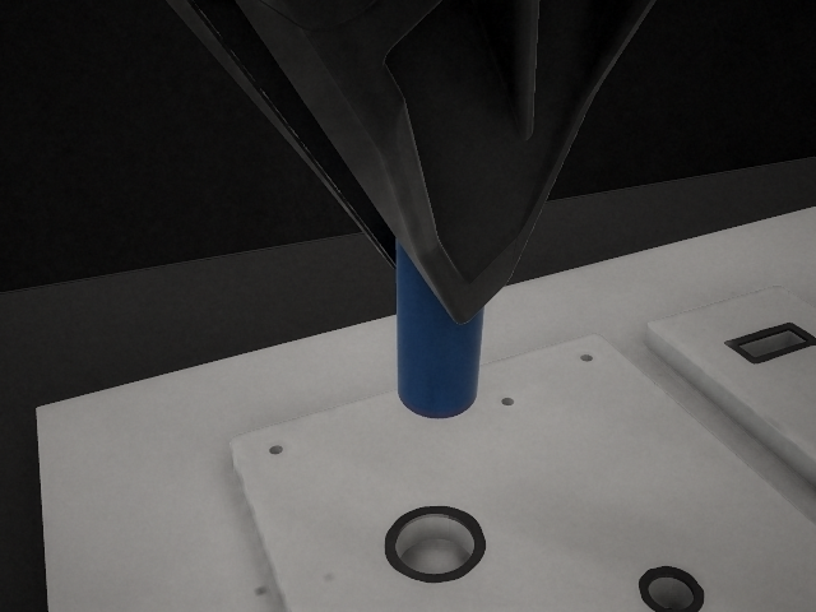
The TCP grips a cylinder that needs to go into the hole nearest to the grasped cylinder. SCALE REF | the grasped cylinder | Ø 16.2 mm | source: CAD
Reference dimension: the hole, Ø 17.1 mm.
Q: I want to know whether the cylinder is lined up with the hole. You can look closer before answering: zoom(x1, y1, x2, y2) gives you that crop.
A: zoom(150, 172, 590, 612)
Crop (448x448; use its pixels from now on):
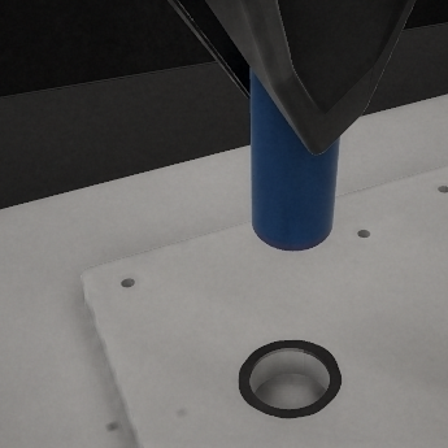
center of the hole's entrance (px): (289, 377)
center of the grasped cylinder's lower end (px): (292, 221)
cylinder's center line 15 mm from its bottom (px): (294, 167)
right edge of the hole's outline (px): (330, 376)
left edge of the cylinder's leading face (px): (251, 221)
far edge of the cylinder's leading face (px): (291, 192)
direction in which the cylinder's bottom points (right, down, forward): [0.00, 0.74, 0.67]
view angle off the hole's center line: 43°
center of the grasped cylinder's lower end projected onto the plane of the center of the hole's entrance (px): (296, 352)
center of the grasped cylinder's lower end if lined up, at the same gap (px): (284, 244)
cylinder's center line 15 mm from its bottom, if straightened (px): (290, 158)
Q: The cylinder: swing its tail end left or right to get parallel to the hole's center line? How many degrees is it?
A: 3° left
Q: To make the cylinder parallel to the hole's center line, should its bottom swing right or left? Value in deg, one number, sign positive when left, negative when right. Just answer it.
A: -3
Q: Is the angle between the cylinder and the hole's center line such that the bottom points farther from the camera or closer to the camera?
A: farther
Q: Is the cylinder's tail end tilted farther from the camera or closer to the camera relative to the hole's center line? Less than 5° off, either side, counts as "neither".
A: closer
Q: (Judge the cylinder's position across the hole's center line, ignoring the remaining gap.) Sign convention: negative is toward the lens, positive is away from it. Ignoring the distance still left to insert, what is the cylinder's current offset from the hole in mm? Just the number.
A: 7.1
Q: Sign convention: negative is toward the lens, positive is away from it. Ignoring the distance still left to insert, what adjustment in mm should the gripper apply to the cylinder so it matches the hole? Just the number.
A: -7.1
